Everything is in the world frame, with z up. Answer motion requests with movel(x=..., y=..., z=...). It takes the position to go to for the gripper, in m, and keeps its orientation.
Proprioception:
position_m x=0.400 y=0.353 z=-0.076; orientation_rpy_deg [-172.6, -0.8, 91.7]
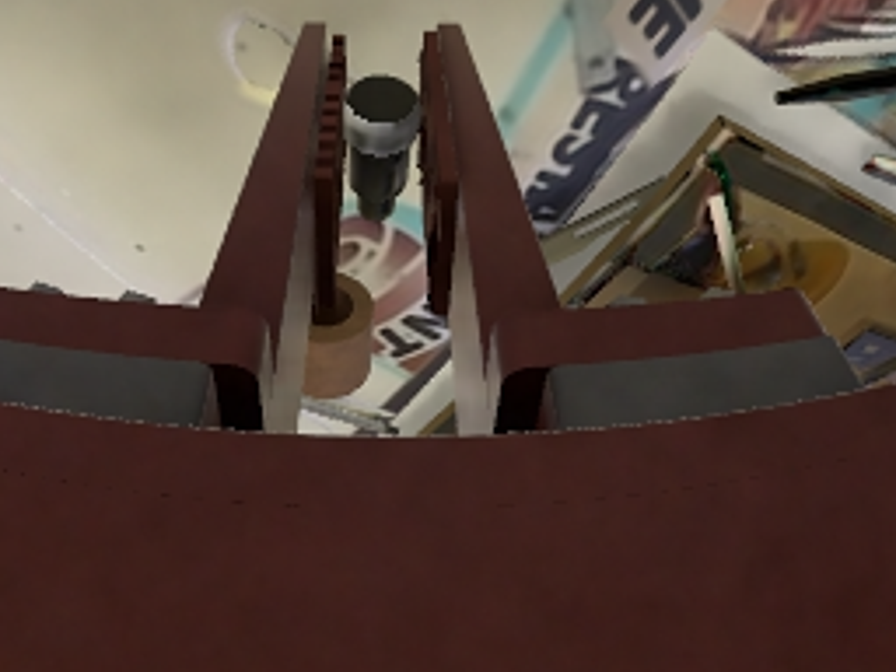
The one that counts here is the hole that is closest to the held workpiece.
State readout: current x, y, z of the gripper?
x=0.400 y=0.353 z=-0.076
